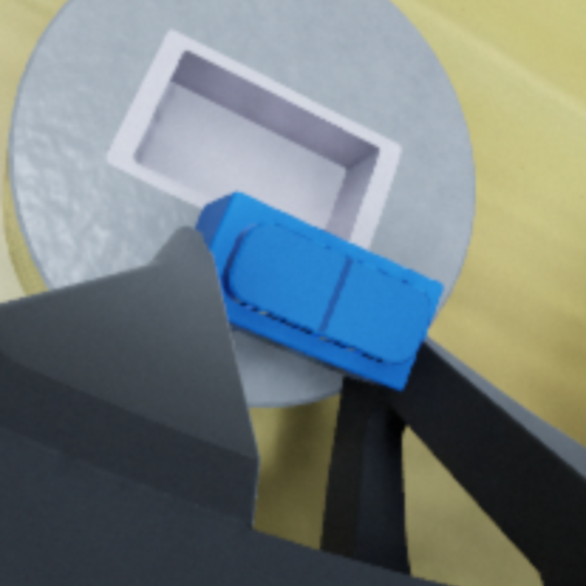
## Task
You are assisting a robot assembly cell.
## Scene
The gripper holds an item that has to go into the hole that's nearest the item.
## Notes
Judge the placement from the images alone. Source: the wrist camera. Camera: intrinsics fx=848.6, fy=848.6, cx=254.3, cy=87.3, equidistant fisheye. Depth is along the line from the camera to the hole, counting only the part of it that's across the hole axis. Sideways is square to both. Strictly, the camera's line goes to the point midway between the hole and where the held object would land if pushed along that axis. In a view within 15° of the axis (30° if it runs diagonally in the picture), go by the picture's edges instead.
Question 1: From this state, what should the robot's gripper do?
Swing the item's tail end 4.4 degrees toward the top of the picture and 6.3 degrees further from the camera, pivoting on its leading end. Shift the item 20 mm toward the top of the picture and 11 mm further from the camera. Then push it straight in.
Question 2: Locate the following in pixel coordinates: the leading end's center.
[280, 293]
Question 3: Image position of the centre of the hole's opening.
[262, 154]
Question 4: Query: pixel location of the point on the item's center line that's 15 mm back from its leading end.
[312, 294]
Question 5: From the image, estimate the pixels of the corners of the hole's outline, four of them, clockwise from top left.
[184, 48], [381, 147], [342, 260], [131, 160]
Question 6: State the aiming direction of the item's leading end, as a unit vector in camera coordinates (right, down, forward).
[-0.25, 0.22, 0.94]
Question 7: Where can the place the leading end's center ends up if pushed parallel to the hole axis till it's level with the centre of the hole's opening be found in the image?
[271, 295]
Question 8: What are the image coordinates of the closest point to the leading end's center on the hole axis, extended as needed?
[270, 147]
